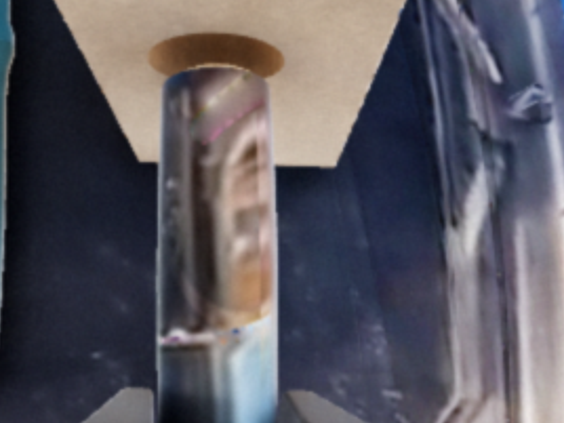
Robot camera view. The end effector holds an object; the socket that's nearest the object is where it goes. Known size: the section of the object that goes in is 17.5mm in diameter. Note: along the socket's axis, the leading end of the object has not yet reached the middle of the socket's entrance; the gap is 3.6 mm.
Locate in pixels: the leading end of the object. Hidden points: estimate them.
(215, 83)
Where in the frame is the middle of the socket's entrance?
(215, 60)
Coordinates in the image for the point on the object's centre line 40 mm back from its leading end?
(217, 336)
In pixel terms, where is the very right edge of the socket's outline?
(284, 63)
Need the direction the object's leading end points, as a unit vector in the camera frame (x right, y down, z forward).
[0.01, -0.99, 0.16]
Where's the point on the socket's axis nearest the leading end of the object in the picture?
(215, 81)
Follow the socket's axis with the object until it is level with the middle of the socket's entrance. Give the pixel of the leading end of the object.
(215, 62)
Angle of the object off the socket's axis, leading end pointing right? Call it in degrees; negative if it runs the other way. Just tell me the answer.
-2
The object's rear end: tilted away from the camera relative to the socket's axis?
No
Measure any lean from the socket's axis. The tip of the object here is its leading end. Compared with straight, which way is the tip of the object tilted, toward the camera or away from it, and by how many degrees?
Away from the camera, 6°
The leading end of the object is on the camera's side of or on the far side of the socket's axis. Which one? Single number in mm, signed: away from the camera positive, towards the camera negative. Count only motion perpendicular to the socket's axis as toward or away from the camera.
1
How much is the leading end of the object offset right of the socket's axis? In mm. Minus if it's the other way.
0
